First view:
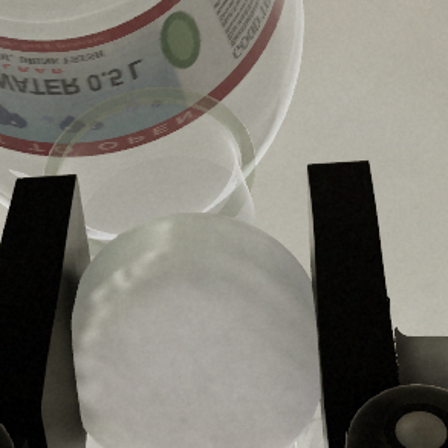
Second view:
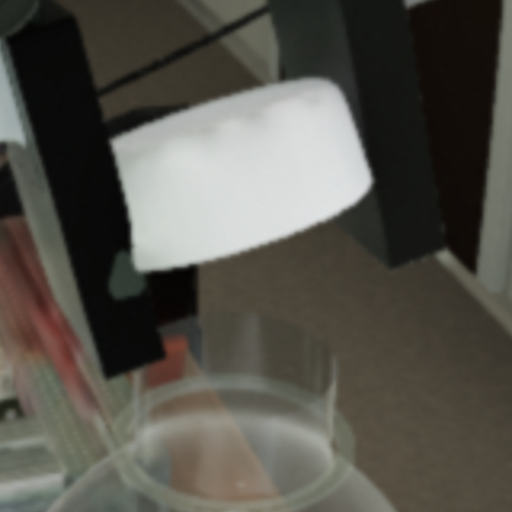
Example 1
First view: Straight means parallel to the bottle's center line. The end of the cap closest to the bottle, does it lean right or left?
It leans right.
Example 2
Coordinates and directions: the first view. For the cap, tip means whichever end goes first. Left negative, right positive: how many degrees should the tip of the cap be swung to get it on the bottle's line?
-9°
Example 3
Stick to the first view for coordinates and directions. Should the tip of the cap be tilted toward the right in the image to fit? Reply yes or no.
no
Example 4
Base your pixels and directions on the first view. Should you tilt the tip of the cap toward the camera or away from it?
toward
